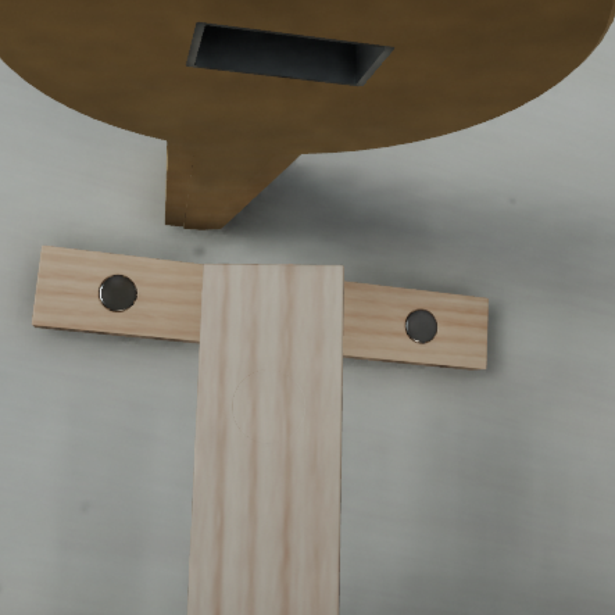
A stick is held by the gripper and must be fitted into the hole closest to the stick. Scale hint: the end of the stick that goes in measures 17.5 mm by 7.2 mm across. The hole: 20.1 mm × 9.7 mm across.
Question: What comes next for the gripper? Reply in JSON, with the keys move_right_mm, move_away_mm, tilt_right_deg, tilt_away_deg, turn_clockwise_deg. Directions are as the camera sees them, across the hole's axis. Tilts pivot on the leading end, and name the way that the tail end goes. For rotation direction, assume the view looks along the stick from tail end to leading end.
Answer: {"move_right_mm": 0.8, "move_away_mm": -13.4, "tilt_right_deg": 1, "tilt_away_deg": 1, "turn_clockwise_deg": 18}
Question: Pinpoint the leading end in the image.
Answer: (275, 268)
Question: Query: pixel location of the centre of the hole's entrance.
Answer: (286, 57)
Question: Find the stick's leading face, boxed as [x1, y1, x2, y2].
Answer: [202, 262, 344, 275]
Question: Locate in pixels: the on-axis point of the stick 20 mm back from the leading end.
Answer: (269, 428)
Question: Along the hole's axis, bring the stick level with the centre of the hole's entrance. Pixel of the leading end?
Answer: (279, 103)
